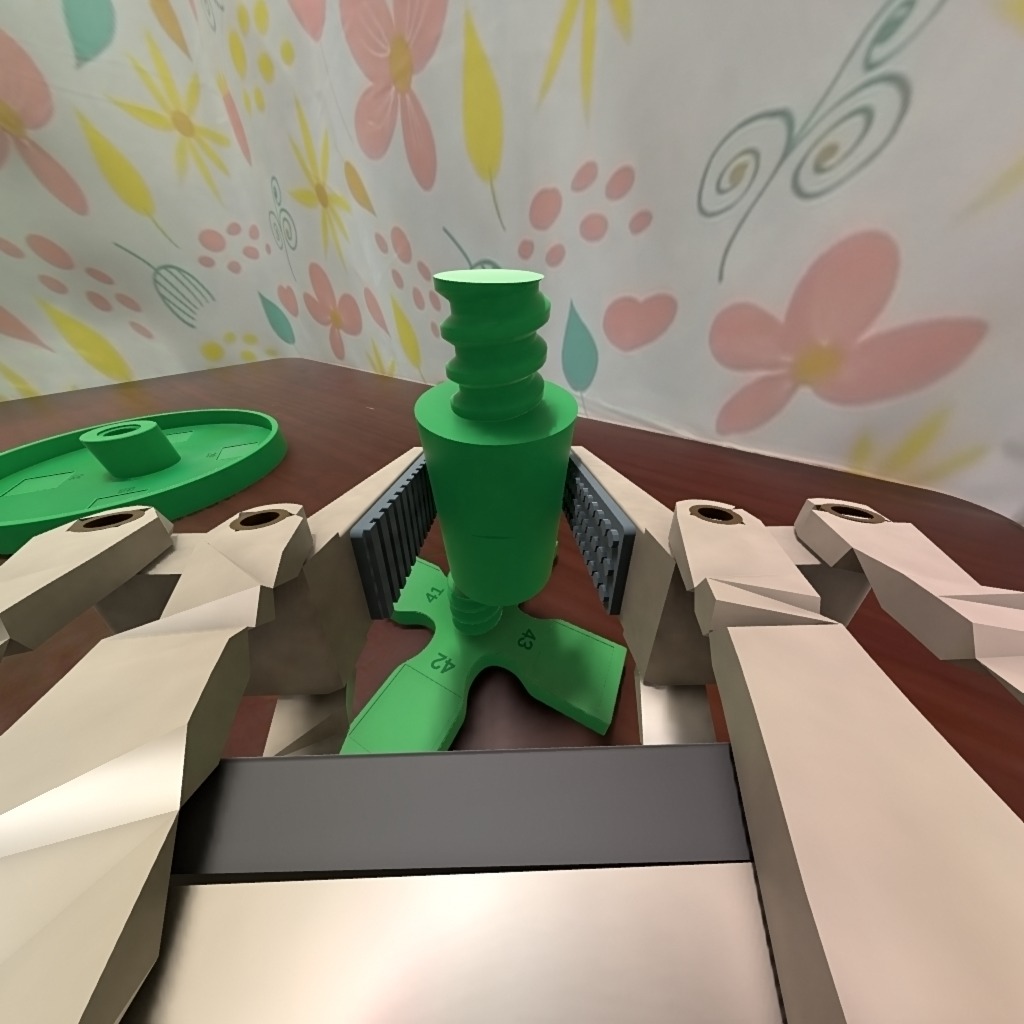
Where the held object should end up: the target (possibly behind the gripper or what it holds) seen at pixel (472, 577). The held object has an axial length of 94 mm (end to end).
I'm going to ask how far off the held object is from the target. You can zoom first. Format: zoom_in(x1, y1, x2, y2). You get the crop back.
zoom_in(320, 400, 660, 740)
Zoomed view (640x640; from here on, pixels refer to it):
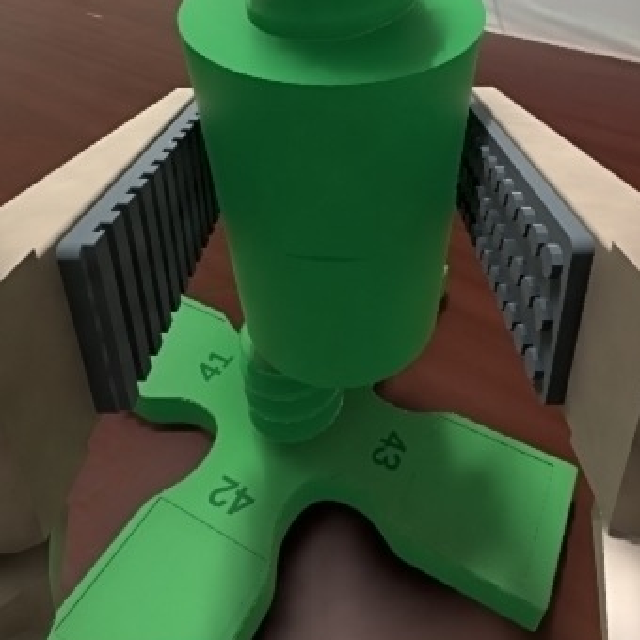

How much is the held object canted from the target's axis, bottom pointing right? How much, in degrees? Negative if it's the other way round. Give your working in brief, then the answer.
Bottom at [341, 301]
50 mm back along its center line: [335, 108]
If it were straight, that would be at [337, 91]
The difference has a component of 3.9 px left
At about 6.12 px/mm, that's 3.9 / 6.12 = 0.6 mm
Its rear end leans asin(0.6 / 50) = 1° that way, so its bottom points right
So: 1

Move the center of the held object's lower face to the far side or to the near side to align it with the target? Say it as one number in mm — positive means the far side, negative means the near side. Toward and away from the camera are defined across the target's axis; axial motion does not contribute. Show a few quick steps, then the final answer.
Bottom at [341, 301], target at [287, 333]
Gap along the axis ≈ 7.1 mm
Pushed straight on, it lands at [341, 322]
Its miss has a component of 6.6 px to the far side
Scale that way ≈ 3.41 px/mm
Offset = 6.6 / 3.41 = 1.9 mm
So: -1.9

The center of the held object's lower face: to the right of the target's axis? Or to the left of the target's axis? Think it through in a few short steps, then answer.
Bottom at [341, 301], target at [287, 333]
Gap along the axis ≈ 7.1 mm
Pushed straight on, it lands at [341, 322]
Its miss has a component of 54.5 px right
Scale that way ≈ 4.46 px/mm
Offset = 54.5 / 4.46 = 12.2 mm
So: right

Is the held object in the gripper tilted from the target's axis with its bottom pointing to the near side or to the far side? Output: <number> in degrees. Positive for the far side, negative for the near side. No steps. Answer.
6

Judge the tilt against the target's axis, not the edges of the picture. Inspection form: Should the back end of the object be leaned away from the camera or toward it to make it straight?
The back end should be leaned 6° away from the camera.

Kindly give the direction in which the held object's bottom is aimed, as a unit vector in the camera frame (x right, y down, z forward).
[-0.01, 0.72, 0.69]

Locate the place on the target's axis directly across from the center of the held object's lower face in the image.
[285, 311]
